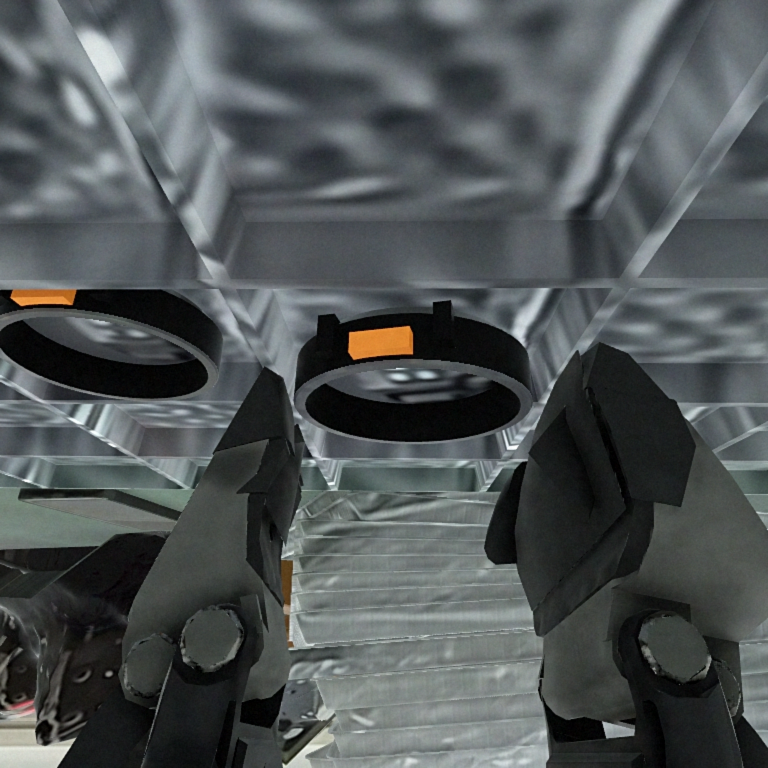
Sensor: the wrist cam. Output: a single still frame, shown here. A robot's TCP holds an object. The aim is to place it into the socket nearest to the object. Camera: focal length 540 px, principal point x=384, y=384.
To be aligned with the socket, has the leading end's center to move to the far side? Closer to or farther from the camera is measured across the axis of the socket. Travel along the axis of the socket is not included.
yes
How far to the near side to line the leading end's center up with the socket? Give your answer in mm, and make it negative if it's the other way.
-6.6
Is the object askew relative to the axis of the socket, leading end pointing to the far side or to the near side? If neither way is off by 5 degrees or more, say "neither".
neither
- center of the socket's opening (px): x=417, y=356
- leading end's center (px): x=411, y=357
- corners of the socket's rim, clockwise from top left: x=234, y=288, x=613, y=286, x=538, y=402, x=292, y=401
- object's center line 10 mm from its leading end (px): x=411, y=402
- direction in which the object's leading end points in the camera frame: [0.02, -0.92, 0.38]
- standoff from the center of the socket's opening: 3.4 mm
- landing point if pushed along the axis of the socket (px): x=411, y=342
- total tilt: 1 degree
